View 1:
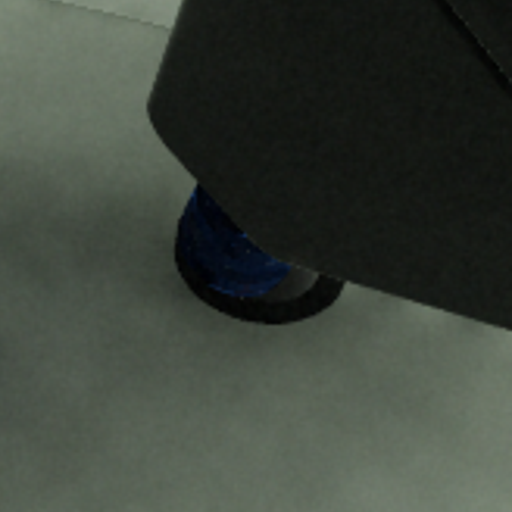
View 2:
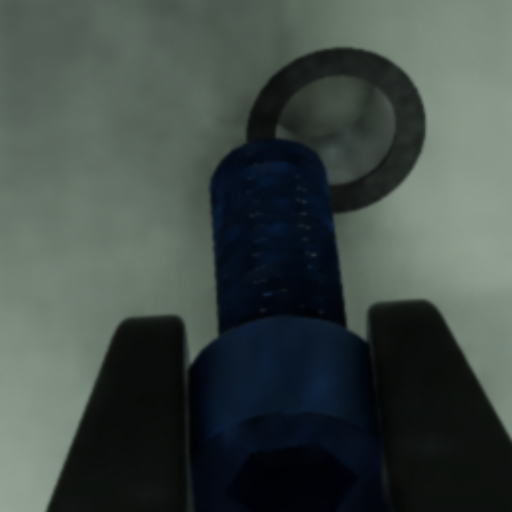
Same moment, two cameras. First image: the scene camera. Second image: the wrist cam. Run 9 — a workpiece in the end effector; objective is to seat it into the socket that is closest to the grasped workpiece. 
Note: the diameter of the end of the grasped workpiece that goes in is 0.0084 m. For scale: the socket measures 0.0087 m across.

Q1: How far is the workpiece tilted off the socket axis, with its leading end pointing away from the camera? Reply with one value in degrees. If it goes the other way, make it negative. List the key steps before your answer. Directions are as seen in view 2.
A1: If it were straight, the workpiece would be seen about 25° from end-on
It's seen about 39° from end-on
Its rear end leans 39 - 25 = 14° away from the camera, so its leading end points towards the camera
Final answer: -14

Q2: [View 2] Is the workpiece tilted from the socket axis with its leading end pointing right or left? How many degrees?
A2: Right, 8°
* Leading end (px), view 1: (234, 247)
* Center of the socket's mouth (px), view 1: (262, 257)
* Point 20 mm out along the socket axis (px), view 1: (303, 52)
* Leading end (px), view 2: (268, 180)
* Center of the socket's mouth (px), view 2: (336, 132)
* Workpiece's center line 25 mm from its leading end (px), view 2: (284, 437)
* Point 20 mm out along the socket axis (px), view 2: (380, 253)
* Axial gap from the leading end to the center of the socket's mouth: 6.1 mm
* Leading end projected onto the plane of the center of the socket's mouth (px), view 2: (259, 146)
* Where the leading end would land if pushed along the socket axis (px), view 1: (224, 303)
